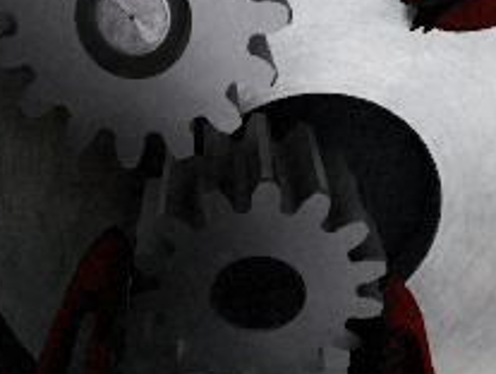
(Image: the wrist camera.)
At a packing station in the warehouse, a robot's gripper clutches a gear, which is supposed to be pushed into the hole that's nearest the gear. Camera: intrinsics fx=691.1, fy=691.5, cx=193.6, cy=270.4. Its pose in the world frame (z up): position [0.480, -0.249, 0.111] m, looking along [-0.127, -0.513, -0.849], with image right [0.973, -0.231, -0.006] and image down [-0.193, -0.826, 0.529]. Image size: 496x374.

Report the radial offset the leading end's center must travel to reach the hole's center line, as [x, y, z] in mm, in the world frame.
[10.9, -5.3, 0.0]
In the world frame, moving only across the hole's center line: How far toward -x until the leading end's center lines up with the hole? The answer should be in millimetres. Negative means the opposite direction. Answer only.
-11
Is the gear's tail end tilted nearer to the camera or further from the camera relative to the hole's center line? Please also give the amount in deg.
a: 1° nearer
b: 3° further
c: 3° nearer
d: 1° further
b
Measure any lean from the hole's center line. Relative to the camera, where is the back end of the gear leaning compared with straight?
Away from the camera
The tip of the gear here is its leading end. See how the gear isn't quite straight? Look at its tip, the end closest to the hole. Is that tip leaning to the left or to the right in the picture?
Right
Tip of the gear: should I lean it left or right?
Left.
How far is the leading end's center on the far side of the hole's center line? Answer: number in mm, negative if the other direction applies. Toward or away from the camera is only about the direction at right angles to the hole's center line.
-5
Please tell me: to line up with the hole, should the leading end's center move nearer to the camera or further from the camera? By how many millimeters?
5 mm further
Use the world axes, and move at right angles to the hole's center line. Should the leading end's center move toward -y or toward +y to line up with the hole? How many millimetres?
5 mm -y
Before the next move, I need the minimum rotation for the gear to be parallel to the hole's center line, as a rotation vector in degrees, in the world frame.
[-3, 2, 0]
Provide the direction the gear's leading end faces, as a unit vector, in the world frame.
[0.04, 0.06, -1.00]
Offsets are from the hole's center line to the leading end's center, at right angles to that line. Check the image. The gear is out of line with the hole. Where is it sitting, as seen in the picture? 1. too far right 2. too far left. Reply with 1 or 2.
2
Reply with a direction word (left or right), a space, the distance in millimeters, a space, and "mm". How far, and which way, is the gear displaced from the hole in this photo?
left 11 mm
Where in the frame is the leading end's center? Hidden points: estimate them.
[251, 215]
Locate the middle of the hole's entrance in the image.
[309, 220]
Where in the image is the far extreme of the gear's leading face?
[272, 300]
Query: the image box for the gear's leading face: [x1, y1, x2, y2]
[142, 111, 362, 301]
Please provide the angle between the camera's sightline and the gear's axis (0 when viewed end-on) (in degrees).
31
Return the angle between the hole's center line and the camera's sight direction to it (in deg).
29
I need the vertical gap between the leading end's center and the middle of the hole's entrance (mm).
3
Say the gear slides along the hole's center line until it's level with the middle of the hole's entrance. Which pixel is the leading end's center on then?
[250, 208]
